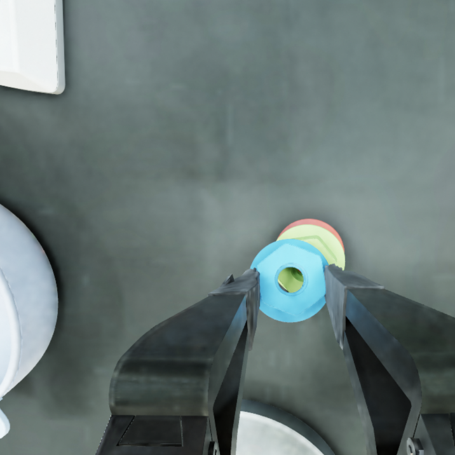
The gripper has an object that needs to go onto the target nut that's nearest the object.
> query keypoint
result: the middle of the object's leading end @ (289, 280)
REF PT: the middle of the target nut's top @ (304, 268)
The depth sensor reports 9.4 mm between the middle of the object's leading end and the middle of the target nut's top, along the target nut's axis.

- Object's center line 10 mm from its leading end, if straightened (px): (286, 288)
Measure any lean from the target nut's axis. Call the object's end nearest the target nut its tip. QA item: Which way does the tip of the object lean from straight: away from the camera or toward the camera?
The tip leans 22° away from the camera.
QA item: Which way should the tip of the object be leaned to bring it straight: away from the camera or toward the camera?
The tip should be leaned 22° toward the camera.
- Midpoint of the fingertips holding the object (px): (291, 274)
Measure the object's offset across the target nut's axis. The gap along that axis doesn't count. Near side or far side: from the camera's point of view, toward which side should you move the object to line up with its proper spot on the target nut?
Near side
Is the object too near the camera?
No
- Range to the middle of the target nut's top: 16.5 cm
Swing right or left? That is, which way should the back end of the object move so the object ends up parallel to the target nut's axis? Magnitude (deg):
3° left
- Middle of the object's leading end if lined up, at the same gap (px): (302, 274)
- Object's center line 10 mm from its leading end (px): (291, 279)
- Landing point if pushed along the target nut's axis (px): (292, 273)
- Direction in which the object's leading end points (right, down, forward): [0.04, 0.06, 1.00]
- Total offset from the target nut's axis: 5.9 mm
